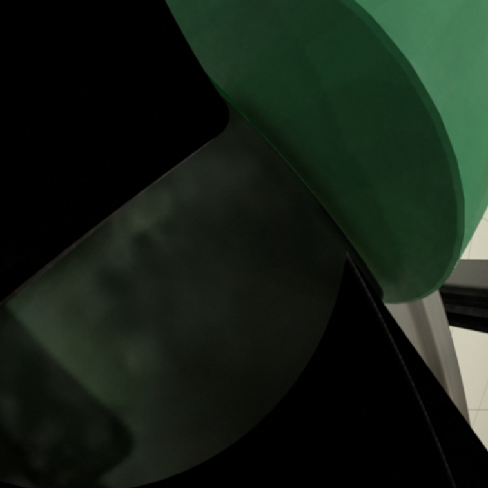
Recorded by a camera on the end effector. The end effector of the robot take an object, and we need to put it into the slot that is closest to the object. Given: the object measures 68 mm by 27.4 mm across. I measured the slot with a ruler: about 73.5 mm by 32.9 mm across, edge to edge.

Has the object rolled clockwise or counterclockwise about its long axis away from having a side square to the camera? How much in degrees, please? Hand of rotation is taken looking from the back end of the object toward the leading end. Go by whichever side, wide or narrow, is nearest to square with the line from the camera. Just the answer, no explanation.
Clockwise, 15 degrees

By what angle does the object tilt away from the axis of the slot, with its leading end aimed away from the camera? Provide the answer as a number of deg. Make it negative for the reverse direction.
3

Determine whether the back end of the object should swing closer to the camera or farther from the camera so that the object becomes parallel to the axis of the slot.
Farther

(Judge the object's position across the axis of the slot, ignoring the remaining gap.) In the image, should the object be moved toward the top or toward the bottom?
Top

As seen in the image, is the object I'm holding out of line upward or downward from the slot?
downward

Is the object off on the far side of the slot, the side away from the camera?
No

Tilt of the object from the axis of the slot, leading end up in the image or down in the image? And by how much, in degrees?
0 degrees

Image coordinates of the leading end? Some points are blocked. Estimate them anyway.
[292, 201]

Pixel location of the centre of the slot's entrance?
[240, 149]

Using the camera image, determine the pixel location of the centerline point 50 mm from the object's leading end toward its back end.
[150, 347]

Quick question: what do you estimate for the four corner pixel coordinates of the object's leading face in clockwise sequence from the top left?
[222, 80], [395, 292], [336, 287], [193, 122]

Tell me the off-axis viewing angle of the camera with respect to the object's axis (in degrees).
64 degrees

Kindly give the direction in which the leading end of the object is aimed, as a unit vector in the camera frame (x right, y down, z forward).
[0.69, -0.67, 0.26]

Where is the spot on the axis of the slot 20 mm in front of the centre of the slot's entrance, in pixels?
[188, 198]

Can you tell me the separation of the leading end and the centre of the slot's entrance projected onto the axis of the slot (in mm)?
2 mm

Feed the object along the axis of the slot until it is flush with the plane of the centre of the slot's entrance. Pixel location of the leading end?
[297, 196]
